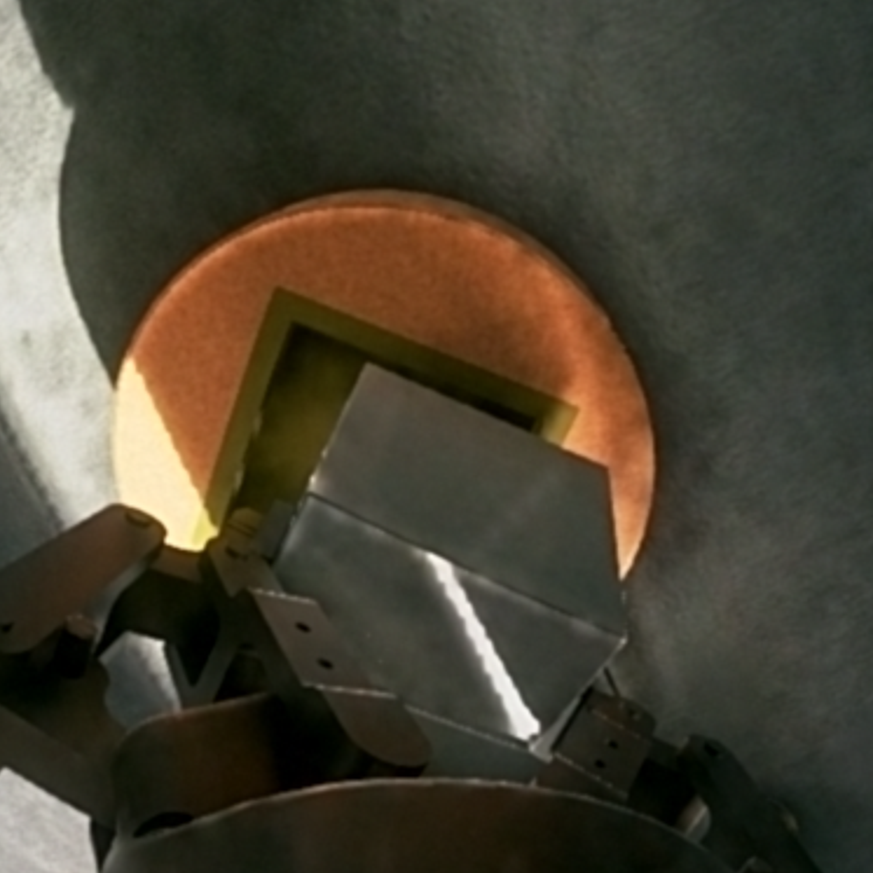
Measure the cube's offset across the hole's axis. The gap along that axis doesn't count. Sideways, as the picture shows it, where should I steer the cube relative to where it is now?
Further left

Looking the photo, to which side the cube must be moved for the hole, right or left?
Left

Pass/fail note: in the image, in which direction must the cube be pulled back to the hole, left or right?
Left

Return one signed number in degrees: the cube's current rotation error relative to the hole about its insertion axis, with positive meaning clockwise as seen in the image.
2

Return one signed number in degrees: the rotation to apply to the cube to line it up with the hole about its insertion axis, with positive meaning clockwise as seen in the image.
-2

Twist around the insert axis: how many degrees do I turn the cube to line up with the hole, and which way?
2°, counterclockwise

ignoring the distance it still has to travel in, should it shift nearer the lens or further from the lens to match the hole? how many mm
nearer the lens, 1 mm
